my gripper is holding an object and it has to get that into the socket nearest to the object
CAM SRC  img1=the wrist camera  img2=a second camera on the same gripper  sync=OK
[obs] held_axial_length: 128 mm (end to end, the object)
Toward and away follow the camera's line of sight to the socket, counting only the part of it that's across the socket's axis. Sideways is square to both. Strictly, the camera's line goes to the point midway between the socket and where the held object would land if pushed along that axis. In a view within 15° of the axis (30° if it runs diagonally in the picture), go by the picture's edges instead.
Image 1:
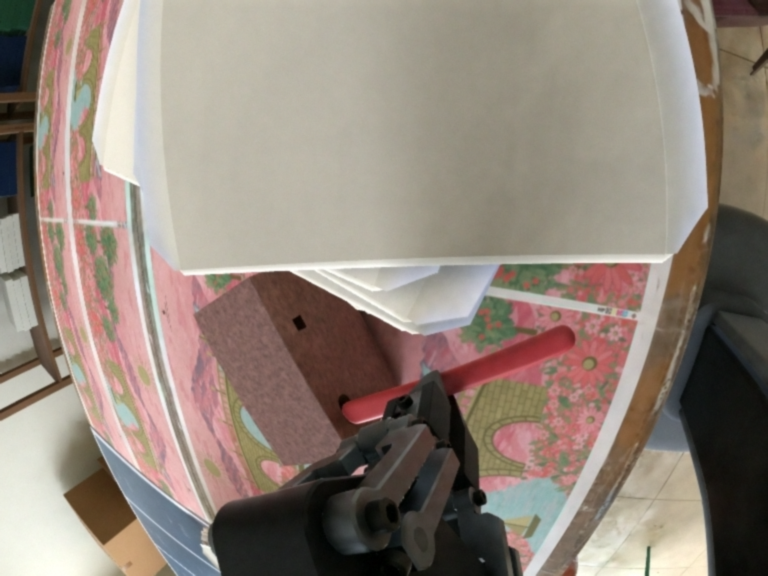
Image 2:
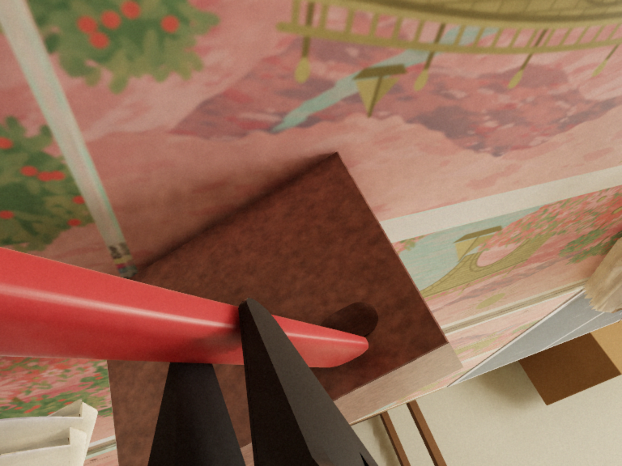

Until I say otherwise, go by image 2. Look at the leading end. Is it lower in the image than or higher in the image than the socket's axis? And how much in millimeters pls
Lower, 6.5 mm
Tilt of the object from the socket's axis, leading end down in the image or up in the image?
Up
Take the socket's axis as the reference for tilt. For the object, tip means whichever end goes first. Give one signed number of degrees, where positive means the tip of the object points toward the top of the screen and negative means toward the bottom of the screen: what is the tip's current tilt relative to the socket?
6
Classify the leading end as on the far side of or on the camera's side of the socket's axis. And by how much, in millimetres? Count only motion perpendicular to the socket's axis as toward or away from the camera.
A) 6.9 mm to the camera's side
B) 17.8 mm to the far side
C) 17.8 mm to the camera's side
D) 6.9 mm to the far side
A
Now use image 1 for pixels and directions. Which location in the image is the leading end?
(345, 415)
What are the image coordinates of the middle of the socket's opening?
(348, 409)
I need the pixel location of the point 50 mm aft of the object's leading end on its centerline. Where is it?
(417, 393)
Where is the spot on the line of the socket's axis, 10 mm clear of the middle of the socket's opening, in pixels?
(361, 406)
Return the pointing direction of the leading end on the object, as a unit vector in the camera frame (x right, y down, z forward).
[-0.75, 0.42, 0.51]
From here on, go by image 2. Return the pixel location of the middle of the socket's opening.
(347, 325)
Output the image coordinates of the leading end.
(352, 353)
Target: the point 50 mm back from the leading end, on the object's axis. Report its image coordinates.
(263, 341)
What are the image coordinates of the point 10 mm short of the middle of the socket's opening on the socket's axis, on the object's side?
(337, 318)
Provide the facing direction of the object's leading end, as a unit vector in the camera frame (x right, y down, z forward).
[0.42, 0.30, 0.86]
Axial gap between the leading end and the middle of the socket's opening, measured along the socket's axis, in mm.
4.1 mm
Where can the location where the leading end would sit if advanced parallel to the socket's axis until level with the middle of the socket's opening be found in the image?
(356, 355)
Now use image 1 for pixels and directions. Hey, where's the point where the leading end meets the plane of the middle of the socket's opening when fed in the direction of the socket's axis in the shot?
(339, 416)
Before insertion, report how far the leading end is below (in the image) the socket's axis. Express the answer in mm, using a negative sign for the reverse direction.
3.0
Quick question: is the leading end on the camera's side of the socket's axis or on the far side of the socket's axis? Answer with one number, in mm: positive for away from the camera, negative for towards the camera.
-9.0
